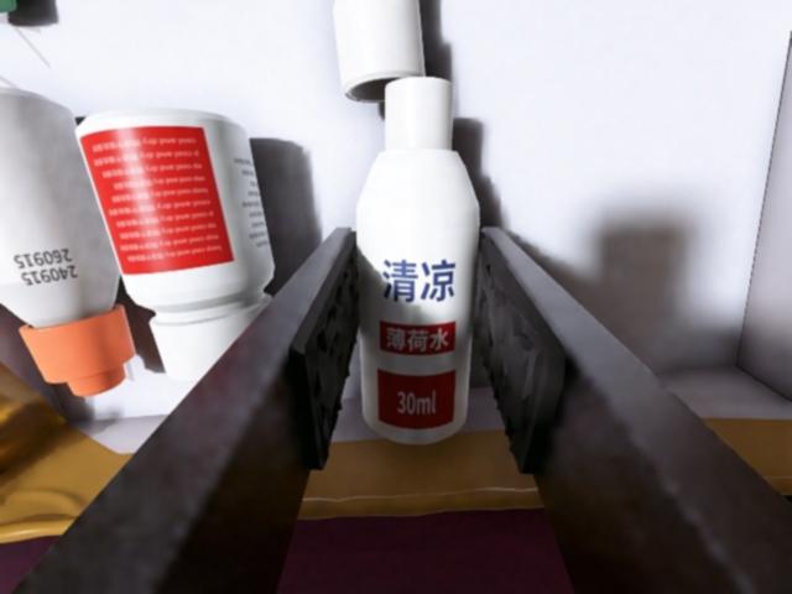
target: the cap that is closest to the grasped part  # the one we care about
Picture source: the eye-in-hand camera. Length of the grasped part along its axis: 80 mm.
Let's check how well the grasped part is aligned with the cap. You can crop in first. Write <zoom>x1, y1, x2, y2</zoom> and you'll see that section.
<zoom>260, 0, 570, 310</zoom>
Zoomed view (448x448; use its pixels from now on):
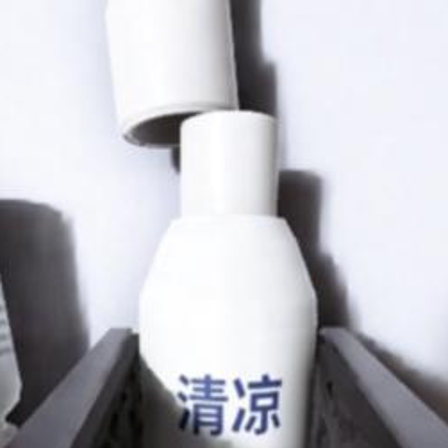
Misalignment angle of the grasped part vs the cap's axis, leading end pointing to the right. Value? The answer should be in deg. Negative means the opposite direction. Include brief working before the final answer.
Leading end at (230, 124)
30 mm back along its center line: (226, 333)
If it were straight, that would be at (245, 333)
The difference has a component of 18.8 px to the left
At about 6.2 px/mm, that's 18.8 / 6.2 = 3.0 mm
Its tail end leans asin(3.0 / 30) = 6° that way, so its leading end points to the right
Final answer: 6
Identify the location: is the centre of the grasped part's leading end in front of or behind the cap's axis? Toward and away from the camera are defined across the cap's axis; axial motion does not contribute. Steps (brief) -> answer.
Leading end at (230, 124), cap at (179, 131)
Gap along the axis ≈ 1.3 mm
Pushed straight in, it lands at (229, 114)
Its miss has a component of 9.8 px toward the viewer
Scale that way ≈ 2.14 px/mm
Offset = 9.8 / 2.14 = 4.6 mm
Final answer: in front
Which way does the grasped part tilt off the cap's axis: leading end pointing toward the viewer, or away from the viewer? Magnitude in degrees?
1° toward
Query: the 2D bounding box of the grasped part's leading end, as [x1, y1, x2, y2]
[180, 109, 279, 137]
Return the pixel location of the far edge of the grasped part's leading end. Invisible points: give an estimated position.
(228, 137)
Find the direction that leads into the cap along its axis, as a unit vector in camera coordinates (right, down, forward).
[-0.10, -0.96, -0.26]
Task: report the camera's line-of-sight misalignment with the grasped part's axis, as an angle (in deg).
76
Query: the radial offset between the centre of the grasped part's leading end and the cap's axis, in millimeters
8.9
